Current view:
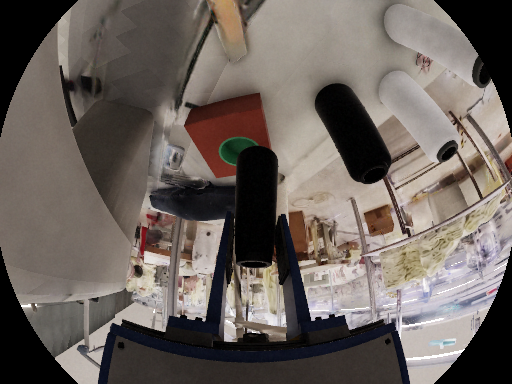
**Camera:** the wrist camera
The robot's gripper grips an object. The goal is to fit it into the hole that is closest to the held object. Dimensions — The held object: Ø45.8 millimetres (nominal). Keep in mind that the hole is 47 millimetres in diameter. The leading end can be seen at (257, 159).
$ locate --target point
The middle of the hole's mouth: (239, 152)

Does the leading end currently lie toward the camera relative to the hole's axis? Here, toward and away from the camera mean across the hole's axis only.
Yes
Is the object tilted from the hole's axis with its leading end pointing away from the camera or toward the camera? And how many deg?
Away, 4 degrees
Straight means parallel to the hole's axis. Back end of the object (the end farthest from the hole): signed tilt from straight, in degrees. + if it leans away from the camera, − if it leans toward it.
-4°
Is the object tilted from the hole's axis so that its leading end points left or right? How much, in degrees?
Right, 3 degrees
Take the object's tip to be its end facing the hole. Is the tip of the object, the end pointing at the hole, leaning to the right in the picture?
Yes
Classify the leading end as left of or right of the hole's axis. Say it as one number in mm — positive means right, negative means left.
21
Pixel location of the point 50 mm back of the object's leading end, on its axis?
(256, 196)
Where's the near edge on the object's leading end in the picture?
(258, 144)
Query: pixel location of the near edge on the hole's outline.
(239, 138)
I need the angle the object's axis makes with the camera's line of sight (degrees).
44 degrees
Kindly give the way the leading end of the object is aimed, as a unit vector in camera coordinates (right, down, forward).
[0.03, -0.81, 0.59]
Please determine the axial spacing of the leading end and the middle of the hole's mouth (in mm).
21 mm
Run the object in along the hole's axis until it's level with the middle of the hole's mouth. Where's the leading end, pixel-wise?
(257, 146)
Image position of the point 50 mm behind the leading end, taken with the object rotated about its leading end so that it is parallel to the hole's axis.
(258, 198)
